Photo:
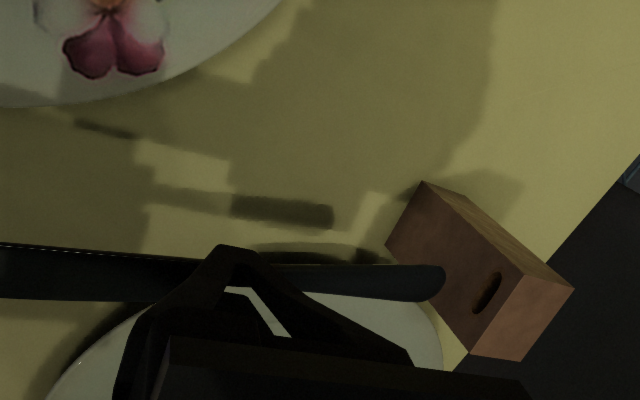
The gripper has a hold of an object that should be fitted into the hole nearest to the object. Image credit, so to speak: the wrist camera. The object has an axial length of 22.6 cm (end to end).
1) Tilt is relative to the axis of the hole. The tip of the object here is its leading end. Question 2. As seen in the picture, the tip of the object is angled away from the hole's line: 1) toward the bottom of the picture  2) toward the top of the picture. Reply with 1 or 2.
2
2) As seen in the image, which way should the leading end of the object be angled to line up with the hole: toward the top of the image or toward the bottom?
bottom
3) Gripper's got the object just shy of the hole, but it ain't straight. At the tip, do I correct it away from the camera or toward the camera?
Toward
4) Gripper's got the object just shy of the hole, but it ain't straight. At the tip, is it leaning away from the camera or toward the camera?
Away
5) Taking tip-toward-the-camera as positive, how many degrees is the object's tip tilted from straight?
-4 degrees
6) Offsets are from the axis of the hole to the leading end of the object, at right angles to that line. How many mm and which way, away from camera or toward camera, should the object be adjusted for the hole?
3.6 mm toward the camera.
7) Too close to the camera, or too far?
Too far.
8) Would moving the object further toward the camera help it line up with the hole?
Yes
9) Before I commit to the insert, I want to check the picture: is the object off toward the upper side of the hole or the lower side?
It's off toward the lower side in the picture.
